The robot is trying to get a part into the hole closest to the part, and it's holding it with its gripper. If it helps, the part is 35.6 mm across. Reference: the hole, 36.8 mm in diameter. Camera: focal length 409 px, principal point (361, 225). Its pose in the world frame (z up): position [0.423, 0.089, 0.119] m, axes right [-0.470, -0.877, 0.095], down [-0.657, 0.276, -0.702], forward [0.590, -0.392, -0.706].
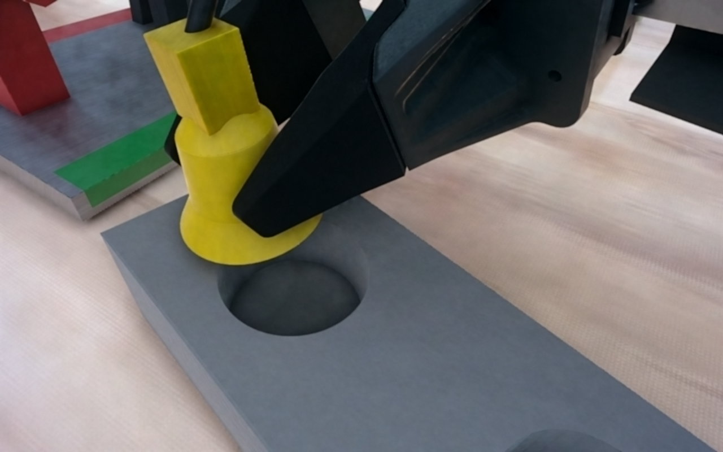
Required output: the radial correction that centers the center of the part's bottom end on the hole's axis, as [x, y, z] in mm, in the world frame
[-15.6, -4.6, 0.0]
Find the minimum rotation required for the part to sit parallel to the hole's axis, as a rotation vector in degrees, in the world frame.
[9, -2, 0]
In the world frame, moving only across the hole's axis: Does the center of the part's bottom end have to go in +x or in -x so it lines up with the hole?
-x
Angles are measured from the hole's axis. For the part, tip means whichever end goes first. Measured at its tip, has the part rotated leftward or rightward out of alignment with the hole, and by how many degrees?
Rightward, 9.2°
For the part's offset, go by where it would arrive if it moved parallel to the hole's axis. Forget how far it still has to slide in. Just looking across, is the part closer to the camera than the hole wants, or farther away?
farther away
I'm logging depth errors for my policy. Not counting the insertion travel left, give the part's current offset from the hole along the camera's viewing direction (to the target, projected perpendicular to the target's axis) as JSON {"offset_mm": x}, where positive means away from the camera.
{"offset_mm": 13.6}
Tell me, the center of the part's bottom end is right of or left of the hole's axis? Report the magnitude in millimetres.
Left, 8.8 mm
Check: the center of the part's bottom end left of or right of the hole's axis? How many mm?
Left, 8.8 mm
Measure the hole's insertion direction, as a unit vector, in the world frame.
[0.00, 0.00, -1.00]
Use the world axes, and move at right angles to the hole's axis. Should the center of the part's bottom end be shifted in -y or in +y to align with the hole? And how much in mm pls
-y, 4.6 mm
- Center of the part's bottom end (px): (253, 207)
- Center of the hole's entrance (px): (295, 268)
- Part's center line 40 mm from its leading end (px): (196, 48)
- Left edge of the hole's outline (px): (216, 276)
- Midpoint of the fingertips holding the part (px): (216, 193)
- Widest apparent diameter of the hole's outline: 153 px
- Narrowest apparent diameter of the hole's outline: 119 px
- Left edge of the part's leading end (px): (181, 221)
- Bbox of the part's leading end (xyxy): [181, 162, 324, 264]
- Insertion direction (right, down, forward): [-0.09, 0.70, 0.71]
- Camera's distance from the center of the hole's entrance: 10.3 cm
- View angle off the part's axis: 48.1 deg
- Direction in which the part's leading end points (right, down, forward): [0.06, 0.67, 0.74]
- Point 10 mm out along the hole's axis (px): (294, 241)
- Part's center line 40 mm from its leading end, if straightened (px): (233, 44)
